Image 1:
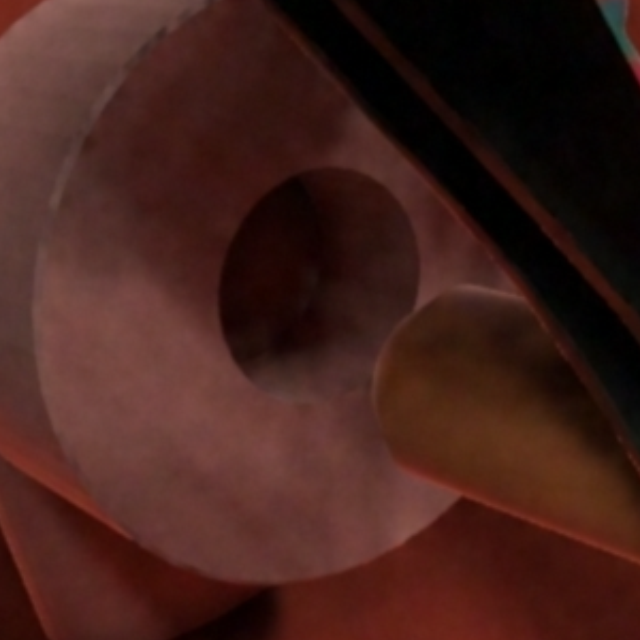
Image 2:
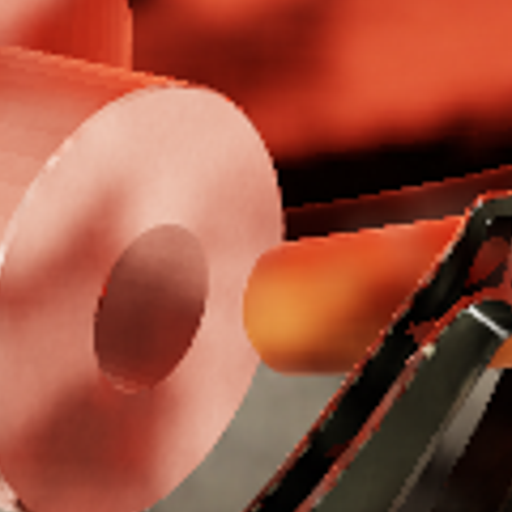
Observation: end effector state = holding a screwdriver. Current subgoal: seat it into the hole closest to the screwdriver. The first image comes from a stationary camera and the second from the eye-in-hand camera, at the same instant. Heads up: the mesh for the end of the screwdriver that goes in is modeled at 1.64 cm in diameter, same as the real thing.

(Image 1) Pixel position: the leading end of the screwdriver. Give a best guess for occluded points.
(403, 368)

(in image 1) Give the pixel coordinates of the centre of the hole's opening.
(321, 286)

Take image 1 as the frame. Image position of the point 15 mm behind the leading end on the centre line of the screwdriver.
(567, 420)

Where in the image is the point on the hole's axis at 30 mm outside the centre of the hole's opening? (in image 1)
(556, 355)

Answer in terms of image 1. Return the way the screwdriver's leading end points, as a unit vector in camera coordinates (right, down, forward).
[-0.67, -0.28, 0.68]

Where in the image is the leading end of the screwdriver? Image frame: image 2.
(264, 312)

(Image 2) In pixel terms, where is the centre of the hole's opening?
(154, 308)

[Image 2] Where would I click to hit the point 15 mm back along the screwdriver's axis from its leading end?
(365, 302)

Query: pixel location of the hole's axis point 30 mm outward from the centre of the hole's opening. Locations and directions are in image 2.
(366, 370)

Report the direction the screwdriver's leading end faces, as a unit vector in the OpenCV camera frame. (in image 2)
[-0.86, 0.13, 0.49]

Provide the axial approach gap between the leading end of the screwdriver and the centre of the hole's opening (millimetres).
12.9 mm

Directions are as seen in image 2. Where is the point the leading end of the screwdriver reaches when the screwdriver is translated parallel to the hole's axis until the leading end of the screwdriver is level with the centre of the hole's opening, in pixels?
(177, 288)

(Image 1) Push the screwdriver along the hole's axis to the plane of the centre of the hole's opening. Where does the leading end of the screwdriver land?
(314, 338)

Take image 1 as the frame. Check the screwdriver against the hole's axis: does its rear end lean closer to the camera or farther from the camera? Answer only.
farther

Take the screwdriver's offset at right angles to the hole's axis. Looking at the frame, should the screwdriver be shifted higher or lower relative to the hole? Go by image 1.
Higher

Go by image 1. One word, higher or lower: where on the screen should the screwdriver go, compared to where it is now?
higher

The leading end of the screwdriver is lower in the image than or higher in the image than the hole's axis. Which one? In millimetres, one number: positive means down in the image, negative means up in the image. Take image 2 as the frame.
-3.2
